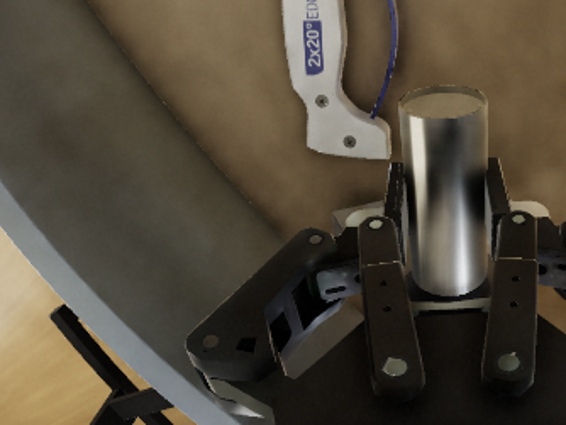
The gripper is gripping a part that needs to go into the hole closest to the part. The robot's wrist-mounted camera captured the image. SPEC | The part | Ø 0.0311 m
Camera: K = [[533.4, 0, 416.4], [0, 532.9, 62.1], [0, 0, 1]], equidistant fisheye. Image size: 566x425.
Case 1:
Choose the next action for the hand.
Swing the part's rear end 5° to the far side, pivoting on its leading end. Shift the part 2.6 mm left and 1.9 mm to the far side. Then guide it straight in.
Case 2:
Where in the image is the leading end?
(449, 271)
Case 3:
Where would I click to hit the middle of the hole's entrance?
(444, 286)
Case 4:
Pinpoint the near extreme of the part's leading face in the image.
(450, 296)
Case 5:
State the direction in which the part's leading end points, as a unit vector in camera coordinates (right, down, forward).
[0.06, 0.95, 0.31]
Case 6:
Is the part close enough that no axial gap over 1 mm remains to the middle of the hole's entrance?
No
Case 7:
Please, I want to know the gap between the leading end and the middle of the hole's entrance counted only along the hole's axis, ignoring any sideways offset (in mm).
9.1
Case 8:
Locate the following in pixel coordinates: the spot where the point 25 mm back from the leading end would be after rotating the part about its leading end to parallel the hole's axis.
(447, 220)
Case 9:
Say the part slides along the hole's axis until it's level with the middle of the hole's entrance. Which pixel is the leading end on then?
(450, 288)
